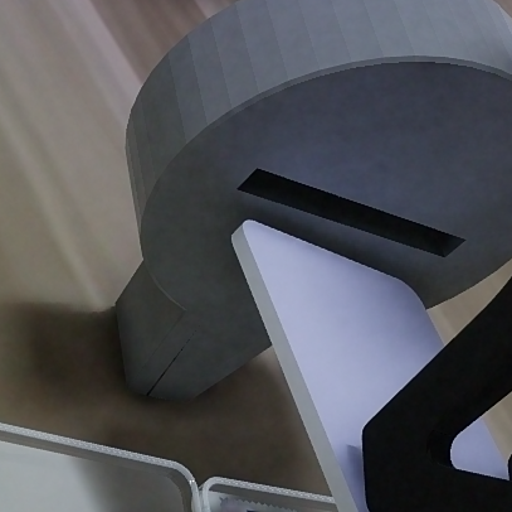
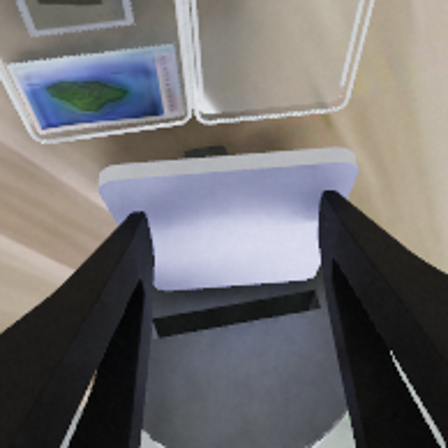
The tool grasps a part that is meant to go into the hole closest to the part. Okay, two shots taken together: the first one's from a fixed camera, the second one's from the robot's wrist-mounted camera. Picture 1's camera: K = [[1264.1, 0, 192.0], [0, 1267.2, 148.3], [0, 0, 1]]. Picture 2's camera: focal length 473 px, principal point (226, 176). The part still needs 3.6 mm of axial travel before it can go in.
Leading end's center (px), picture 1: (324, 256)
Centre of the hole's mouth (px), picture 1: (357, 215)
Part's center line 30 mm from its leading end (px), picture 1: (380, 377)
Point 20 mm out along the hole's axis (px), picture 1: (382, 299)
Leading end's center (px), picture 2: (235, 280)
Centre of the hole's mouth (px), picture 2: (236, 313)
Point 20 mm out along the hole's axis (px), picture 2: (236, 288)
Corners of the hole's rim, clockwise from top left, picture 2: (151, 318), (315, 289), (320, 308), (153, 339)
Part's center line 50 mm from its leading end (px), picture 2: (231, 218)
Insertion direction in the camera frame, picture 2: [0.02, 0.60, 0.80]
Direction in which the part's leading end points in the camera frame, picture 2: [0.04, 0.48, 0.87]
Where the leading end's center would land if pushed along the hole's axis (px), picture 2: (235, 285)
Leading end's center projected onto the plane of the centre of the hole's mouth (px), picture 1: (320, 242)

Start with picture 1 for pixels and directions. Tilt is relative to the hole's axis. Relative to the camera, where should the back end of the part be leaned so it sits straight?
Away from the camera

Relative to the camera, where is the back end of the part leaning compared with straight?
Toward the camera

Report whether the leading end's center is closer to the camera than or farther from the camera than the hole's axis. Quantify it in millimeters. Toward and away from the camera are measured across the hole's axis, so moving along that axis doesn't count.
Farther, 5.2 mm

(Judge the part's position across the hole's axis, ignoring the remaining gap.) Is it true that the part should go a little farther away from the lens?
No

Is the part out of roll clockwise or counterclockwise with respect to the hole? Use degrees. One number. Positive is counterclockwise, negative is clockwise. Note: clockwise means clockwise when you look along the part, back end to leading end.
-6.3

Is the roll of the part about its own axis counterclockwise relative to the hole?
No

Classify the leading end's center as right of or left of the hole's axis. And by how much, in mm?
Left, 8.4 mm

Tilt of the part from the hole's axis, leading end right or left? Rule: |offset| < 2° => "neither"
Left

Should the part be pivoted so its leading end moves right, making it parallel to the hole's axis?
Yes

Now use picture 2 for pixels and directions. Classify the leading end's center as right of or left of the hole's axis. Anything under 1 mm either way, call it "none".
none
